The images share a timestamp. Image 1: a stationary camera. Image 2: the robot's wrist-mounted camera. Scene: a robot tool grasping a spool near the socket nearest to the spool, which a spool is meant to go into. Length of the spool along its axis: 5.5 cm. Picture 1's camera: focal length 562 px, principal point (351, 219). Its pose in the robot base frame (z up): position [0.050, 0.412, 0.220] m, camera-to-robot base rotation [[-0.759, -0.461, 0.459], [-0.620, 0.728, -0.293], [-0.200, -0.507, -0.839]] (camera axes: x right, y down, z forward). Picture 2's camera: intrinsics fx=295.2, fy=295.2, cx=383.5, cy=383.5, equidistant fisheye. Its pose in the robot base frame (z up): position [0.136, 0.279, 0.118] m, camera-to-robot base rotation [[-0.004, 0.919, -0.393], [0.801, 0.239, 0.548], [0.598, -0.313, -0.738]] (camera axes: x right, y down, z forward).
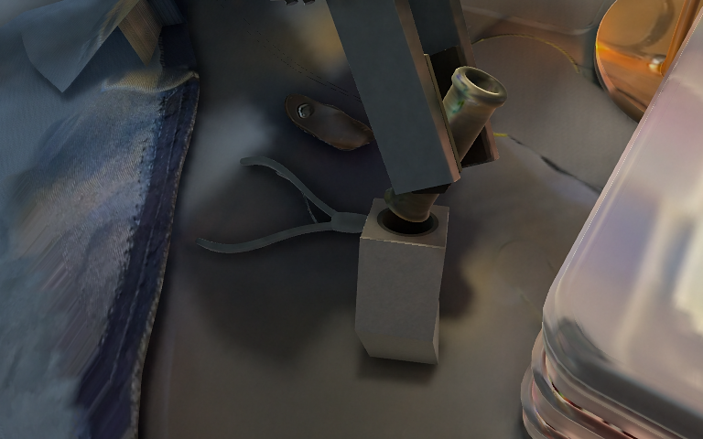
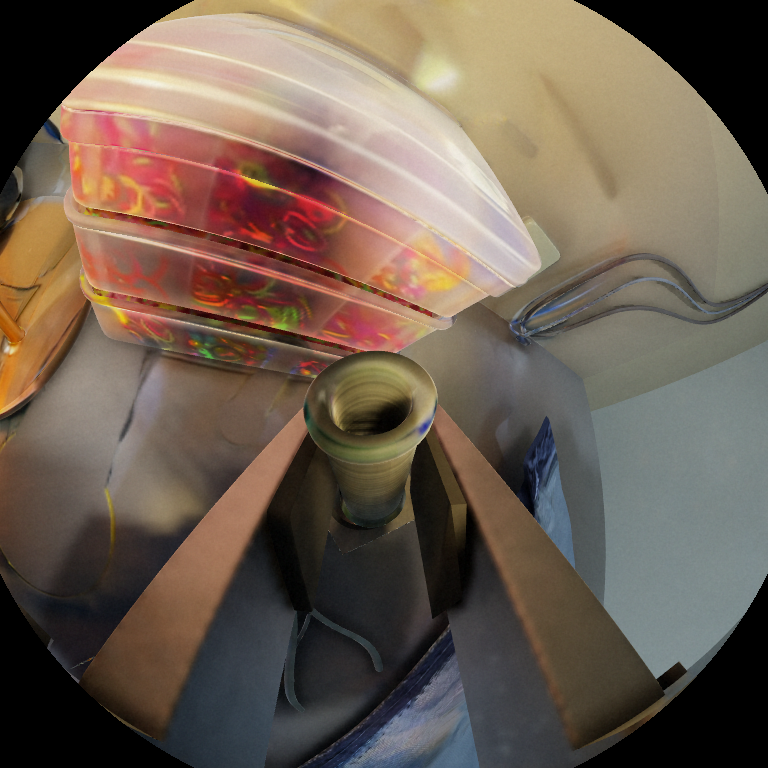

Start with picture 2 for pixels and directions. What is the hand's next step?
Swing the spool's tail end 4 degrees right and 21 degrees down in the image, pivoting on its leading end. Move the spool 2.8 mm left and 0.6 mm down in the image. Then push it straight in.
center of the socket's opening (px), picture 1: (407, 220)
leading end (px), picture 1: (407, 204)
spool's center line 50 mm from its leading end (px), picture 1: (472, 90)
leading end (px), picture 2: (373, 497)
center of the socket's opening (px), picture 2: (364, 496)
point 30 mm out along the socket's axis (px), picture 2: (364, 512)
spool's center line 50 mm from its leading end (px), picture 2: (363, 423)
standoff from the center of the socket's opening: 8.3 mm
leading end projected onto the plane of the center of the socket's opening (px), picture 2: (372, 494)
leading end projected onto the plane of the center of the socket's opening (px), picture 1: (405, 223)
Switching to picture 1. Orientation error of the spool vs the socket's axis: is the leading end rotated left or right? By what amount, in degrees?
left, 20 degrees
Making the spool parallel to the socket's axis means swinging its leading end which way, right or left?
right
